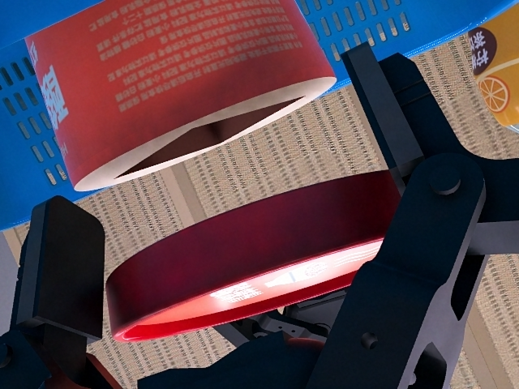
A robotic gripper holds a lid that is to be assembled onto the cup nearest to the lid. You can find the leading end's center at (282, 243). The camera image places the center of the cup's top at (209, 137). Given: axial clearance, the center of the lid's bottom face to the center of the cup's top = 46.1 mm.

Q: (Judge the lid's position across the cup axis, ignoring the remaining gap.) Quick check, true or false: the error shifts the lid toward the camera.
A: True

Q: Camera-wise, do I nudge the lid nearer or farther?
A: farther

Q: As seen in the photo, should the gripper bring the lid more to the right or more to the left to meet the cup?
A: It should bring it more to the left.

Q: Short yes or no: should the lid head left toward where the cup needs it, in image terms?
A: Yes

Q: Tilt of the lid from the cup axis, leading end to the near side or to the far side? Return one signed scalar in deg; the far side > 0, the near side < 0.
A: 19

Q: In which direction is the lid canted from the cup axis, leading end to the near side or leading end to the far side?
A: far side

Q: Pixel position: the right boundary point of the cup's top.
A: (334, 84)

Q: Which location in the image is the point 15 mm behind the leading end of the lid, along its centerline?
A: (295, 285)

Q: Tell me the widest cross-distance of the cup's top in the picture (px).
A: 284 px

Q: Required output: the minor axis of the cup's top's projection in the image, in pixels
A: 33 px

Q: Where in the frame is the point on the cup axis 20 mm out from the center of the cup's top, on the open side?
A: (229, 183)

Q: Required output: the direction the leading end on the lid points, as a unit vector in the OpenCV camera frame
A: [-0.28, -0.91, 0.30]
